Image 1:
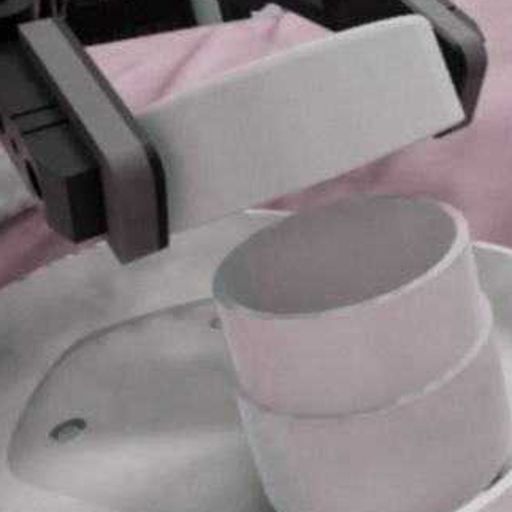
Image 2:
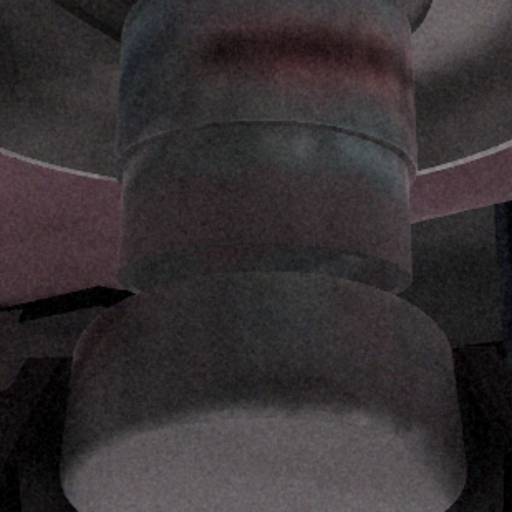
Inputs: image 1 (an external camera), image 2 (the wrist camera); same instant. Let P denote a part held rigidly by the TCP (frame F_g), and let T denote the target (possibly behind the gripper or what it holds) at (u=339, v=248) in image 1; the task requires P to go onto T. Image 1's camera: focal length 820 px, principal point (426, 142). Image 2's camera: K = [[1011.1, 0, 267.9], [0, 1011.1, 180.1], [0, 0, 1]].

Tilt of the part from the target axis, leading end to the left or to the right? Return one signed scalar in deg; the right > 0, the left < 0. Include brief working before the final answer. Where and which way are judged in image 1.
Leading end at (314, 175)
10 mm back along its center line: (293, 121)
If it were straight, that would be at (301, 121)
The difference has a component of 7.5 px to the left
At about 5.94 px/mm, that's 7.5 / 5.94 = 1.3 mm
Its back end leans asin(1.3 / 10) = 7° that way, so its leading end points to the right
Final answer: 7
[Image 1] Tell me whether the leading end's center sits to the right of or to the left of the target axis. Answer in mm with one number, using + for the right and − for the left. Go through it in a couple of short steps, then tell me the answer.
Leading end at (314, 175), target at (339, 248)
Gap along the axis ≈ 13.5 mm
Pushed straight on, it lands at (331, 244)
Its miss has a component of 7.0 px to the left
Scale that way ≈ 5.71 px/mm
Offset = 7.0 / 5.71 = 1.2 mm
Final answer: -1.2
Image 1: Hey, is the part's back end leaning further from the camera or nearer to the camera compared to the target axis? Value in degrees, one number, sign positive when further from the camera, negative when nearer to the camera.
17
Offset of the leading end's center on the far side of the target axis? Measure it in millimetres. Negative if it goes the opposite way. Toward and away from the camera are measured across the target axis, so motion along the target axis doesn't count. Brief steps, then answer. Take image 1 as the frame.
Image 1: leading end at (314, 175), target at (339, 248)
Image 2: leading end at (262, 369), target at (264, 284)
Let g be the gap along the axis, d the offset away from image 1's camera, and s the offset to the right in image 1
s ≈ -1.2 mm
In image 1 it looks 13.2 mm out along the axis: 0.91 g + 0.42 d = 13.2
In image 2 it looks 12.6 mm out along the axis: 0.97 g - 0.2 d + 0.1 s = 12.6
Solving: g = 13.5 mm, d = 2.1 mm
Final answer: 2.1
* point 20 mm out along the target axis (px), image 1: (314, 142)
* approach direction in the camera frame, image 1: [0.18, 0.93, 0.33]
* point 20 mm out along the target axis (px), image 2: (263, 416)
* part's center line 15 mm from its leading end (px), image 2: (263, 467)
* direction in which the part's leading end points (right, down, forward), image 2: [-0.01, -0.80, 0.60]
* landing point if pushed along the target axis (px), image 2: (263, 280)
